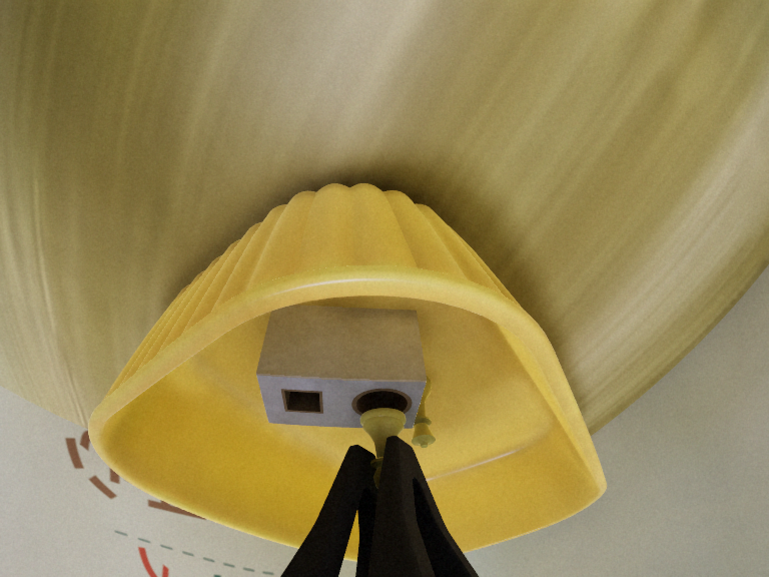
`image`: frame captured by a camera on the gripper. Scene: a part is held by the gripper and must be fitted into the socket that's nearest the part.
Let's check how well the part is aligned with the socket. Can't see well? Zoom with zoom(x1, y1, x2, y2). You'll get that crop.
zoom(340, 360, 450, 470)
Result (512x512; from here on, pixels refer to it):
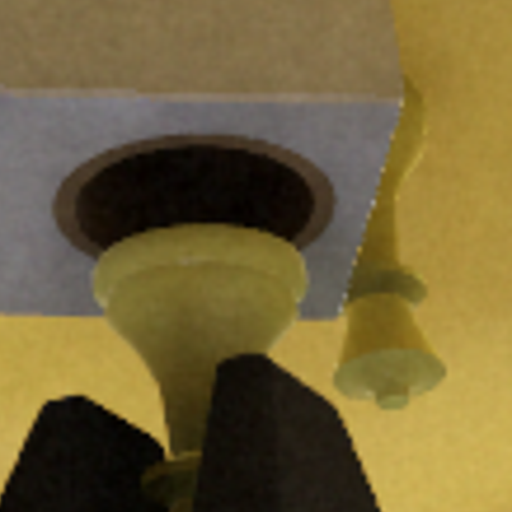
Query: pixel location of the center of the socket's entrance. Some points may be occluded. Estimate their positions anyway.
(194, 210)
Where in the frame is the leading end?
(199, 268)
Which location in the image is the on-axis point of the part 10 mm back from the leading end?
(204, 381)
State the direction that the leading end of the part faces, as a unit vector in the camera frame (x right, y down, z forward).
[-0.05, -0.70, 0.72]
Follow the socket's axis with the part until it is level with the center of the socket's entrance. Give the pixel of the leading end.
(197, 239)
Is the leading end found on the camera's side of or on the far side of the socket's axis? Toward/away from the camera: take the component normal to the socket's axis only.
Far side
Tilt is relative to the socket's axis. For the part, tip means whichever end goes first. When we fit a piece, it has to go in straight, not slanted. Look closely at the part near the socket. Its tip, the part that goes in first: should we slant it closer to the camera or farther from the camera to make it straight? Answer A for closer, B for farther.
B
